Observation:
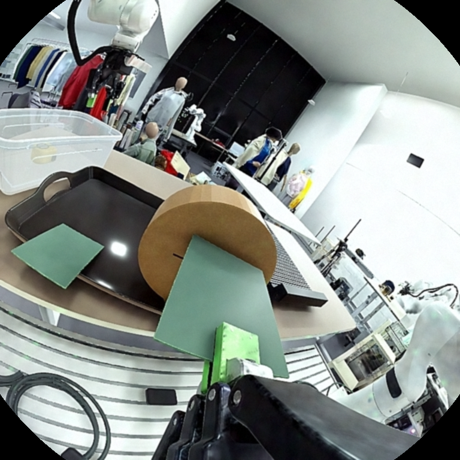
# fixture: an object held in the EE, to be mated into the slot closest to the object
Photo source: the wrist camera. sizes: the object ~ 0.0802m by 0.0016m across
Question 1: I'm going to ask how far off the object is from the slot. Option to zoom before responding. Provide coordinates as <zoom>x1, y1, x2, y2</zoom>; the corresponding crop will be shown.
<zoom>120, 180, 320, 380</zoom>
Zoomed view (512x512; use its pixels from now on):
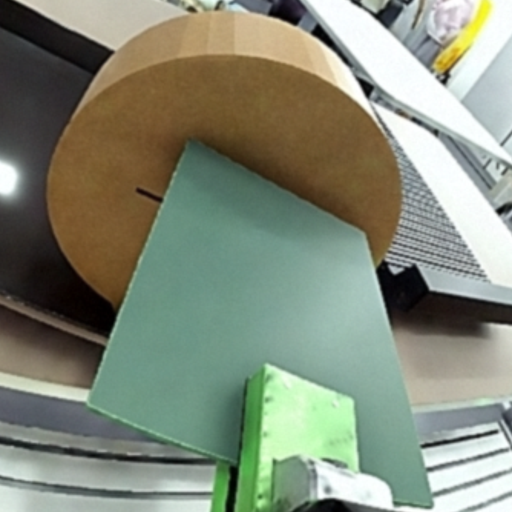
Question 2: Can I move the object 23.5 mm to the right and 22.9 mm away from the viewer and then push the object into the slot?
No. That move goes the wrong way. Tilt the object's back end 4° to the right and 9° away from the viewer, pivoting on its leading end. Move the object 23.5 mm to the left and 22.9 mm away from the viewer. Then slide it straight in.
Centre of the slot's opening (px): (224, 227)
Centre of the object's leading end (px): (280, 189)
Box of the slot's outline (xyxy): [134, 187, 305, 261]
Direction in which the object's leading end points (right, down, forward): [-0.01, -0.36, 0.93]
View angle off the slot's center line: 41°
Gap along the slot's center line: 5.9 mm
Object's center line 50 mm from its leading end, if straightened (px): (294, 285)
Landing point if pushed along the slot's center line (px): (279, 180)
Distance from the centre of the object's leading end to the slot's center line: 32.8 mm
